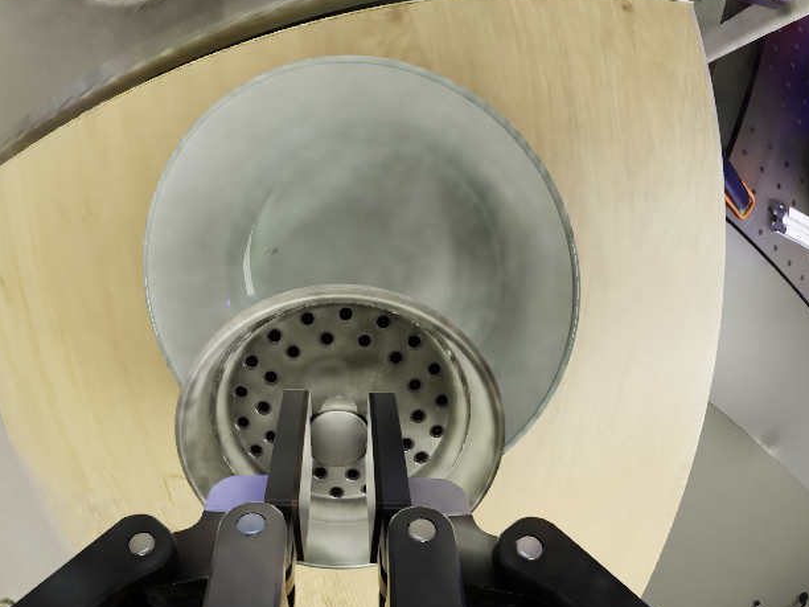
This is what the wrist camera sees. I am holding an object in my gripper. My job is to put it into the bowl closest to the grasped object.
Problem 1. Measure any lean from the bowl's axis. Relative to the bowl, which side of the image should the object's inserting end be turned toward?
Right
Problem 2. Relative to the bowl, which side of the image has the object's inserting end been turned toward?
Left
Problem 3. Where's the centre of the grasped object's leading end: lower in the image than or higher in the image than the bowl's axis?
Lower
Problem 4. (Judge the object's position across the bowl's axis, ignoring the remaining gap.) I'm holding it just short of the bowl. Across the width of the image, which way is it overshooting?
To the right.
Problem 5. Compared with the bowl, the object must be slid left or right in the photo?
Left
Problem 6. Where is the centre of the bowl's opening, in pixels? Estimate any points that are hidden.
(331, 301)
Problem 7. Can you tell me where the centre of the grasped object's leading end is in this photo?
(341, 411)
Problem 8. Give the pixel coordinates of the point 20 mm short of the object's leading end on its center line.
(339, 450)
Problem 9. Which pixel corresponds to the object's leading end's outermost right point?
(453, 413)
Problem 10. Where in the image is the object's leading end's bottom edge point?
(337, 499)
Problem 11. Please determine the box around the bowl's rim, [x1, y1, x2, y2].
[145, 60, 574, 495]
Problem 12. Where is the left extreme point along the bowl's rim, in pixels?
(145, 287)
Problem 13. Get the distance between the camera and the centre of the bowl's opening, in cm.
15.7 cm
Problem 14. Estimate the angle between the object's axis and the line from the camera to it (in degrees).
28 deg
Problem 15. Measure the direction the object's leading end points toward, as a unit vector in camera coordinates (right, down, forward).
[0.07, -0.35, 0.93]
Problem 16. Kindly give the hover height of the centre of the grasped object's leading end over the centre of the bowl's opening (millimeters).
41.4 mm
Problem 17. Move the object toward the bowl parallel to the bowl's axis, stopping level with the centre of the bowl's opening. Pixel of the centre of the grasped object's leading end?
(372, 358)
